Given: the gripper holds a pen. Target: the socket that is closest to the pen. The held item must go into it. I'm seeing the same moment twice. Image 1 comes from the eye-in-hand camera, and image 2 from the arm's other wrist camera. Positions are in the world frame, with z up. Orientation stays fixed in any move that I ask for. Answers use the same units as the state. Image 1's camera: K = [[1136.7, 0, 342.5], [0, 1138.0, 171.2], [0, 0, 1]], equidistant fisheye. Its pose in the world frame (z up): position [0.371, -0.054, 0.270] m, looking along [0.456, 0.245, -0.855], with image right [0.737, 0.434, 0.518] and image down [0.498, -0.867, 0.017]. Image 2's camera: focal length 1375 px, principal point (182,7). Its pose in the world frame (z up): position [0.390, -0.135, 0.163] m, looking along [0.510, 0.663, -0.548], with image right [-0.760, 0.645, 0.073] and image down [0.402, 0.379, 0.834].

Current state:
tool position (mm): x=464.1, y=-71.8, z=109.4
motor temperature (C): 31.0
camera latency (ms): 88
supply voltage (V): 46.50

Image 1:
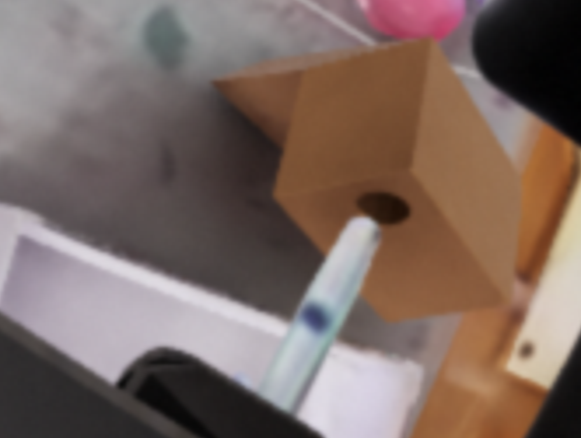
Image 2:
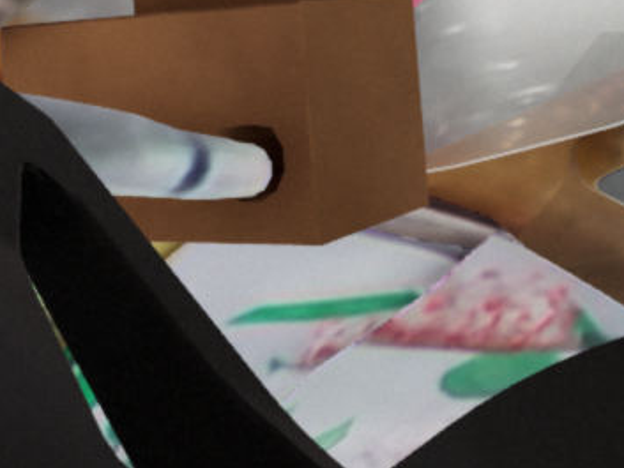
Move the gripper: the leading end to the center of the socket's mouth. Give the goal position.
x=468.5, y=-66.2, z=104.3
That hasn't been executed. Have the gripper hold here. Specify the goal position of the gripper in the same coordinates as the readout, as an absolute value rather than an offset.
x=464.1, y=-71.8, z=109.4
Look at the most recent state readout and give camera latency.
88 ms
